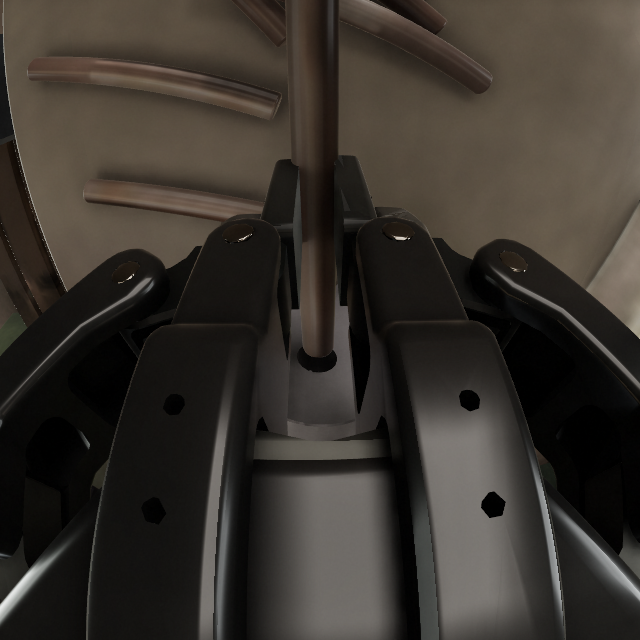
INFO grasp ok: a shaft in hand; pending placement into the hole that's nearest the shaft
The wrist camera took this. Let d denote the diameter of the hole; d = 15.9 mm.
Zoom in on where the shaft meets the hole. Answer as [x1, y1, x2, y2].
[250, 270, 390, 410]
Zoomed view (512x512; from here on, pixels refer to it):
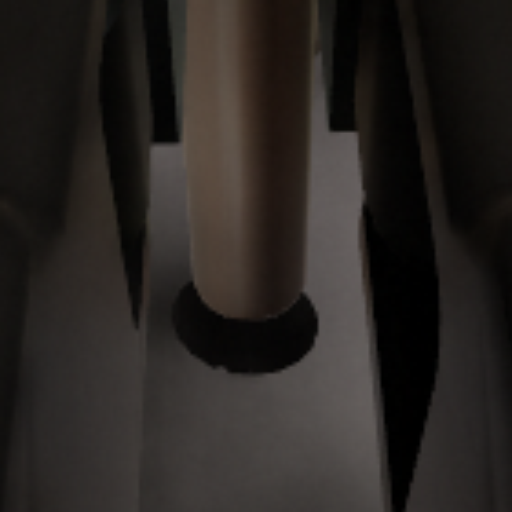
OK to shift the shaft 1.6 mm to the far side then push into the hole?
No. That move goes the wrong way. Tilt the shaft's rear end 7° right and 4° to the far side, pivoting on its leading end. Move the shaft 1.6 mm to the near side. Then slide it straight in.
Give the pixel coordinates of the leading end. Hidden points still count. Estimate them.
[250, 281]
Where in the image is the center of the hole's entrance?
[245, 318]
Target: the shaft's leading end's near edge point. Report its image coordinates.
[243, 324]
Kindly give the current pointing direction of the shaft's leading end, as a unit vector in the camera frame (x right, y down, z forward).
[0.01, 0.72, 0.69]
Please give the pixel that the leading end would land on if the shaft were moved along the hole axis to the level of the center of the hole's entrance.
[246, 307]
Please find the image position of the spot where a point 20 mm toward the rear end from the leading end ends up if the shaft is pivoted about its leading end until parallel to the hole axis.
[272, 135]
